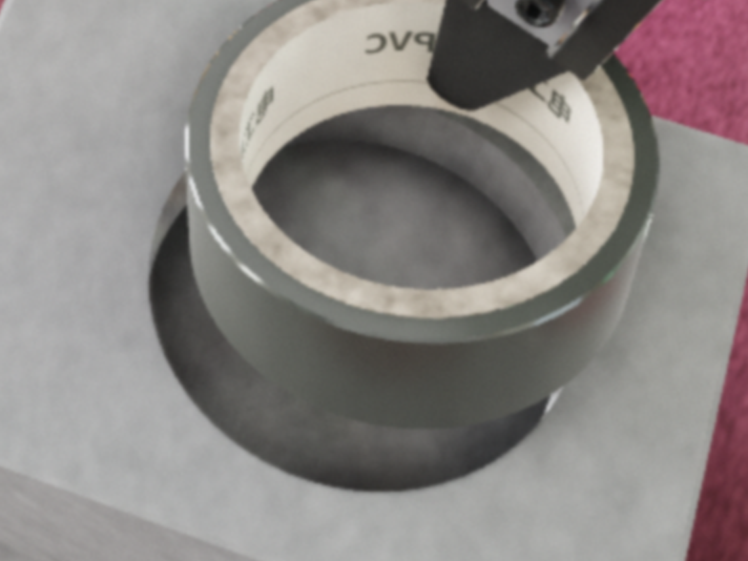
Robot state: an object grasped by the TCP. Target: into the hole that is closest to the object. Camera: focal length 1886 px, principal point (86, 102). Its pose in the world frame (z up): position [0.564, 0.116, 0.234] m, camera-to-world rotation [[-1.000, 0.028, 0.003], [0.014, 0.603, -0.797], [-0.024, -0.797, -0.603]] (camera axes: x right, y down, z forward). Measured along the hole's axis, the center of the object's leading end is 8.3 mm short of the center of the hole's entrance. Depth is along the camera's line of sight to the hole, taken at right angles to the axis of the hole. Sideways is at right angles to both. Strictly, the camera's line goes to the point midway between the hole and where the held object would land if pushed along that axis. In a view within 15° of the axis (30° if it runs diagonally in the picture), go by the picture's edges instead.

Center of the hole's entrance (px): (363, 282)
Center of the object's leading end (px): (407, 236)
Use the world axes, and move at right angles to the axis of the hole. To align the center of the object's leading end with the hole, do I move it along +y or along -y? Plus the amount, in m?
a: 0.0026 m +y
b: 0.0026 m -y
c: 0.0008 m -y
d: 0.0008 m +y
a
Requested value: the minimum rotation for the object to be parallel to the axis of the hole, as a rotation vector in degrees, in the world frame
[-8, -4, 2]
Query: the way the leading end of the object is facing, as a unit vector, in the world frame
[-0.05, -0.26, -0.97]
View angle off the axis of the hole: 26 degrees
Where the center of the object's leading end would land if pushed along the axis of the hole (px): (398, 263)
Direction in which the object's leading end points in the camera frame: [0.07, 0.61, 0.79]
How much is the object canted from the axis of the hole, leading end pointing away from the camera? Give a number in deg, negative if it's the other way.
-6
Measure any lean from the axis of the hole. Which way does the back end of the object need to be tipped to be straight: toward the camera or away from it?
The back end needs to be tipped toward the camera.
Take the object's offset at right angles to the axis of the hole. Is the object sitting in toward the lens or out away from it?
out
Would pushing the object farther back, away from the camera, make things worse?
Yes
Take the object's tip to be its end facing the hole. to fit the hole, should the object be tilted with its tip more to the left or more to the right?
left
